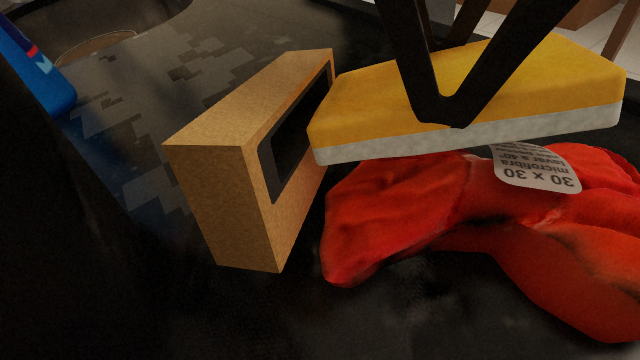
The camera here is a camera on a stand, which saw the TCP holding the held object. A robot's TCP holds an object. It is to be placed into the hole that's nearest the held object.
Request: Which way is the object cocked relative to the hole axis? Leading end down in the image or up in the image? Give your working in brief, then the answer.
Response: Leading end at [328, 114]
50 mm back along its center line: [429, 93]
If it were straight, that would be at [430, 112]
The difference has a component of 18.6 px up in the image
At about 2.2 px/mm, that's 18.6 / 2.2 = 8.5 mm
Its back end leans asin(8.5 / 50) = 10° that way, so its leading end points down in the image
Answer: down

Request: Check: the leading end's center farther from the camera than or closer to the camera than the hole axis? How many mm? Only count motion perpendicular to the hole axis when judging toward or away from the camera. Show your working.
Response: Leading end at [328, 114], hole at [307, 117]
Gap along the axis ≈ 3.1 mm
Pushed straight in, it lands at [322, 114]
Its miss has a component of 14.3 px farther from the camera
Scale that way ≈ 0.62 px/mm
Offset = 14.3 / 0.62 = 23.1 mm
Answer: 23.1 mm farther

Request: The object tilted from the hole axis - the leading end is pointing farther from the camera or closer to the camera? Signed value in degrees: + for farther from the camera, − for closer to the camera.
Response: 2

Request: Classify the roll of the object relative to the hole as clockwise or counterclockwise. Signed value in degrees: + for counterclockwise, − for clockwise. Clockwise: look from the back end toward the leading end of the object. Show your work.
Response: Across its leading end, its midline runs from [322, 96] to [332, 130]
Matched to the hole, that would run from [322, 96] to [333, 130]
So it's rolled about 1° clockwise
Answer: -1
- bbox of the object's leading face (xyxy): [302, 74, 344, 168]
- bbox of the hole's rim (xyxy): [269, 67, 330, 187]
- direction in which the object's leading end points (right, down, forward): [-0.93, 0.12, 0.34]
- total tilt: 10°
